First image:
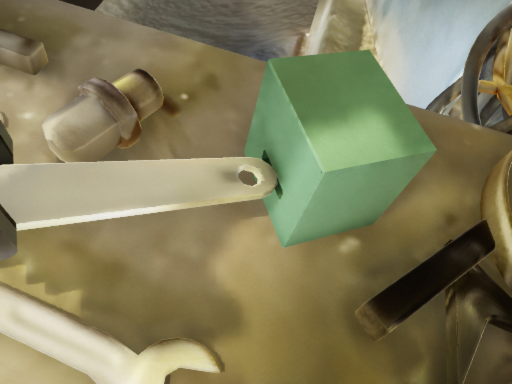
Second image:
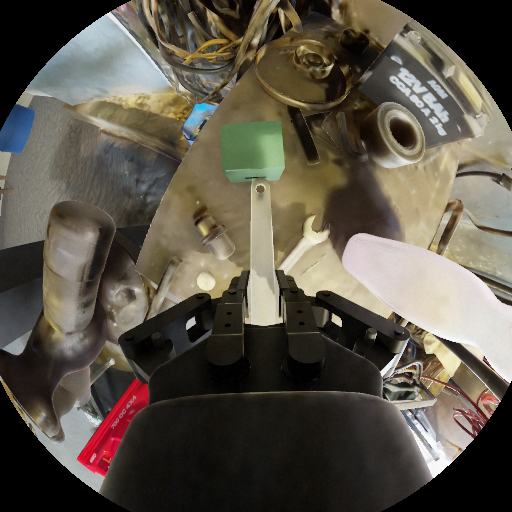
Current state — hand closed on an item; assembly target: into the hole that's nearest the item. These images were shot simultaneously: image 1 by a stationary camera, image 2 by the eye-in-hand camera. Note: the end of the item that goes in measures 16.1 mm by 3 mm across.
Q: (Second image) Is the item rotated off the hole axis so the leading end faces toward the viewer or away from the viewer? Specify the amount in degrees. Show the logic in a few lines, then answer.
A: If it were straight, the item would be seen about 78° from end-on
It's seen about 70° from end-on
Its back end leans 78 - 70 = 8° toward the viewer, so its leading end points away from the viewer
Answer: 8 deg away

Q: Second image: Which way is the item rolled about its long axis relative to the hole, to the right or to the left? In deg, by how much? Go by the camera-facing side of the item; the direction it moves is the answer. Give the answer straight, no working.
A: 1 deg right

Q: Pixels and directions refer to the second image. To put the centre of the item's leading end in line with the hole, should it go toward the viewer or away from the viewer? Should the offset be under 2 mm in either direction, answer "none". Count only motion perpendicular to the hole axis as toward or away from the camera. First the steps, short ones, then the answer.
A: The second image: leading end at x=260, y=177, hole at x=255, y=177
The first image: leading end at x=275, y=175, hole at x=271, y=174
Let g be the gap along the axis, d the offset away from the second image's camera, and s the offset to the right in the second image
s ≈ 3.5 mm
In the second image it looks 0.2 mm out along the axis: 0.98 g + 0.2 d = 0.2
In the first image it looks 0.7 mm across the axis (down is positive): 0.52 d + 0.85 s = 0.7
Solving: g = 1.1 mm, d = -4.4 mm
Answer: away

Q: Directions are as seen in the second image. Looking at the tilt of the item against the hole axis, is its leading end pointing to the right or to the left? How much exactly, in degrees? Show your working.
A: Leading end at x=260, y=177
50 mm back along its center line: x=261, y=238
If it were straight, that would be at x=263, y=238
The difference has a component of 1.6 px to the left
At about 1.25 px/mm, that's 1.6 / 1.25 = 1.3 mm
Its back end leans asin(1.3 / 50) = 1° that way, so its leading end points to the right
Answer: 1 deg right
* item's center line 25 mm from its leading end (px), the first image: x=202, y=181
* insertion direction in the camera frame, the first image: [0.93, -0.19, 0.33]
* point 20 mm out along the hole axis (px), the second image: x=257, y=200
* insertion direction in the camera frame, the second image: [-0.05, -0.98, -0.19]
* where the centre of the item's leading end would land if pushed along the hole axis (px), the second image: x=260, y=176
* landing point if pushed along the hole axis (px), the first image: x=278, y=175
